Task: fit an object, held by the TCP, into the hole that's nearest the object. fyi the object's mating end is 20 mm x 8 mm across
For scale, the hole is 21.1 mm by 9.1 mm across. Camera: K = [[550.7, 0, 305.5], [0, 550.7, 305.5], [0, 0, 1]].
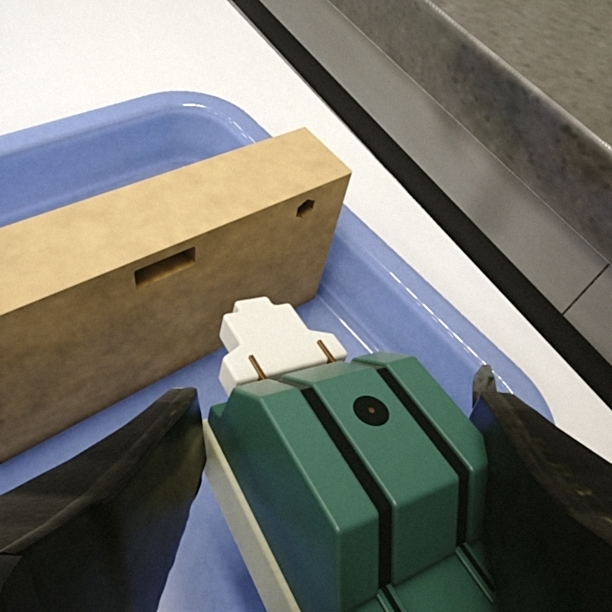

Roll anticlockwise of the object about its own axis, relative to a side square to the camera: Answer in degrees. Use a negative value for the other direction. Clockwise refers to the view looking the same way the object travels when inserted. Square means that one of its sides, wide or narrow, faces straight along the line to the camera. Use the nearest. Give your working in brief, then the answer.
Across its leading end, its midline runs from [231, 311] to [264, 306]
Square to the camera, that would run from [232, 318] to [263, 299]
So it's rolled about 34° clockwise
=> -34
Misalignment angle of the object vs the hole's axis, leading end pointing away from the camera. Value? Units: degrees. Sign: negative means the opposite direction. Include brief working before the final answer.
If it were straight, the object would be seen about 63° from end-on
It's seen about 51° from end-on
Its back end leans 63 - 51 = 12° nearer to the camera, so its leading end points further from the camera
=> 12
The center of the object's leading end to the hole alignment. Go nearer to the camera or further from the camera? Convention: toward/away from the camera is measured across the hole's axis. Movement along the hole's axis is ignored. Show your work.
Leading end at [248, 309], hole at [166, 267]
Gap along the axis ≈ 35.2 mm
Pushed straight in, it lands at [181, 226]
Its miss has a component of 23.5 px nearer to the camera
Scale that way ≈ 1.97 px/mm
Offset = 23.5 / 1.97 = 11.9 mm
=> further
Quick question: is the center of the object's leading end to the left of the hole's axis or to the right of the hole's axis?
right
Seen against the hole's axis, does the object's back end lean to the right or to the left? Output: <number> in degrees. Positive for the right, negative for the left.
-5
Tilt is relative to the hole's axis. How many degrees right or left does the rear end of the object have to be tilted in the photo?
5° right.
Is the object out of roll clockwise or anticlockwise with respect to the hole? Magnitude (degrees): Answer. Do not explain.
12° clockwise
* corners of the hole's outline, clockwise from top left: [133, 271], [195, 245], [195, 264], [136, 289]
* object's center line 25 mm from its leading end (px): [291, 374]
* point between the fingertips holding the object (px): [343, 418]
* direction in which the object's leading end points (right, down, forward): [-0.48, -0.65, 0.59]
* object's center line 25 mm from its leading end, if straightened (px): [303, 377]
